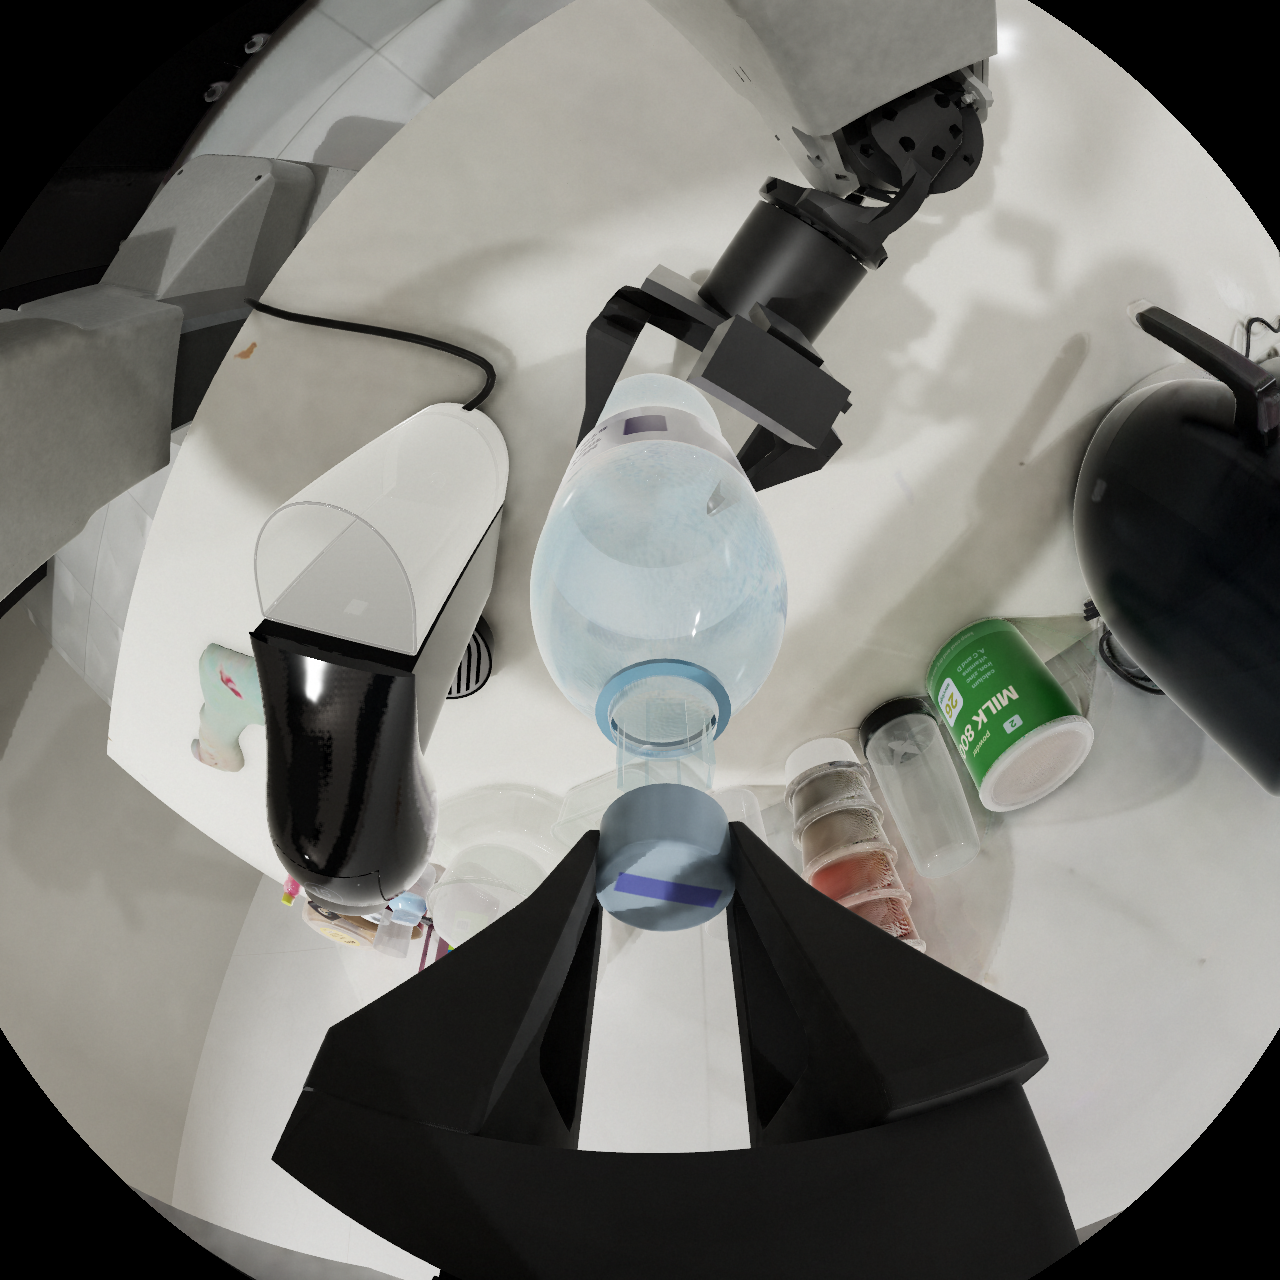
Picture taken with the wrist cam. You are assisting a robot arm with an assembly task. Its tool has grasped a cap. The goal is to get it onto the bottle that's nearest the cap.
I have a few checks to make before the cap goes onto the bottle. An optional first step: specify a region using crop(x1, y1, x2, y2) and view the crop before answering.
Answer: crop(500, 720, 770, 990)
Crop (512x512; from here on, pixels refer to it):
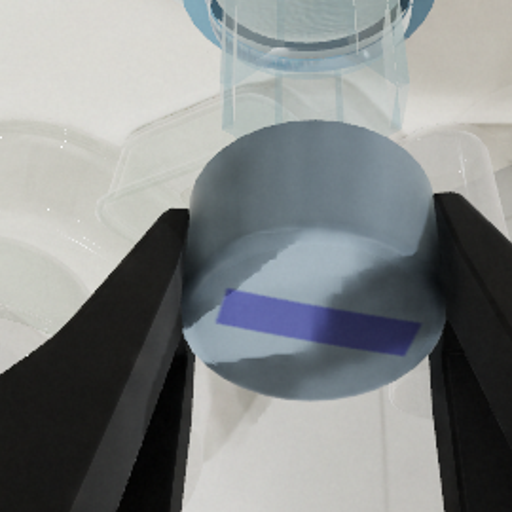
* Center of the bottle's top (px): (313, 107)
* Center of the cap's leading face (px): (312, 217)
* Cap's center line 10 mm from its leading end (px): (312, 277)
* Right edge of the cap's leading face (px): (435, 212)
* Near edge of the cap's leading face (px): (309, 119)
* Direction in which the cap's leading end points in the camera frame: [0.03, -0.35, 0.94]
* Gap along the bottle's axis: 9 mm
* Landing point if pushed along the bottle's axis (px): (310, 155)
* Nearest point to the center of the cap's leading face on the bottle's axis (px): (315, 172)
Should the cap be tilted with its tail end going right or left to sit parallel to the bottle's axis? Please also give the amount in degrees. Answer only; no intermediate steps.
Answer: 0°
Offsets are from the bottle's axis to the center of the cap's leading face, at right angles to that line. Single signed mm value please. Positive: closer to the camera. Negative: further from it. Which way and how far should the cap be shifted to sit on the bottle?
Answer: 10
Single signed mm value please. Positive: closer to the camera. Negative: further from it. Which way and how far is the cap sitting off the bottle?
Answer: -10
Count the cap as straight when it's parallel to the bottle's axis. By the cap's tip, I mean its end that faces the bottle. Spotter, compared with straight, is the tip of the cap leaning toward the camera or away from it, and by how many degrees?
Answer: Away from the camera, 17°
